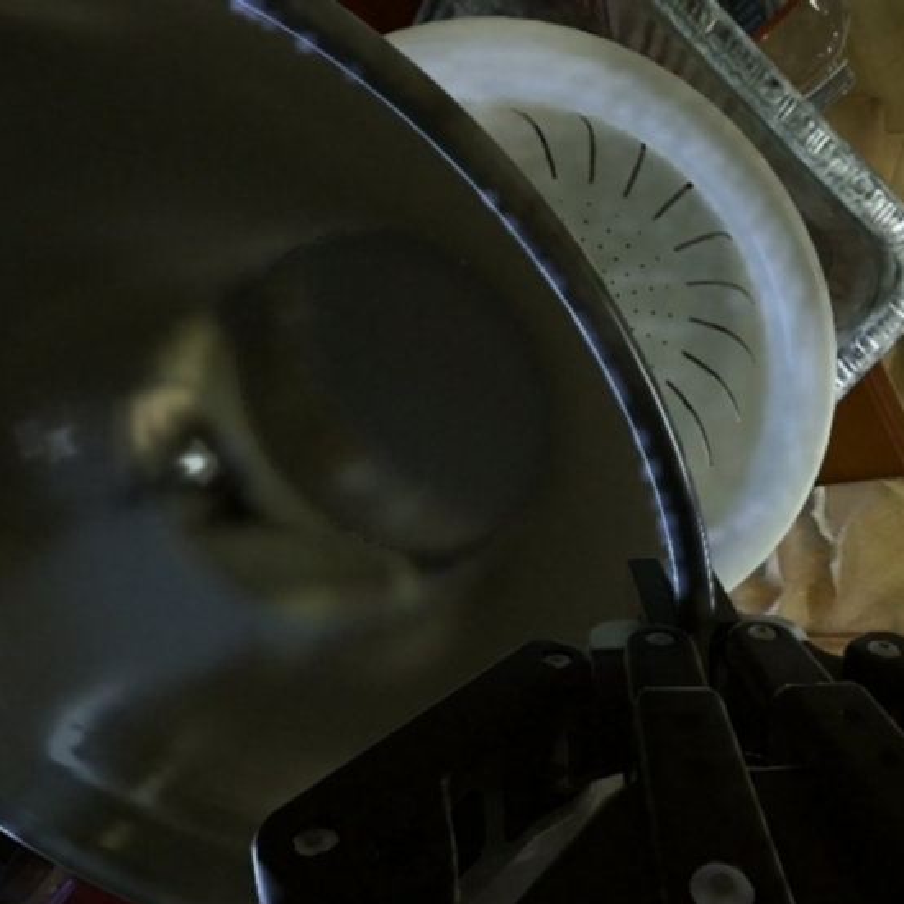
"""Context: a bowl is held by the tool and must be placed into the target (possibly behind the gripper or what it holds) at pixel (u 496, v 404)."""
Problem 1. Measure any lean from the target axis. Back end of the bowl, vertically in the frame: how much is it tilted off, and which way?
4°, up

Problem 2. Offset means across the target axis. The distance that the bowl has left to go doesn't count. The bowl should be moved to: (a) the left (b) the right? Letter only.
b

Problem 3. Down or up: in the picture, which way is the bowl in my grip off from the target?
up

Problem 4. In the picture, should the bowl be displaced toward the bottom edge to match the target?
Yes
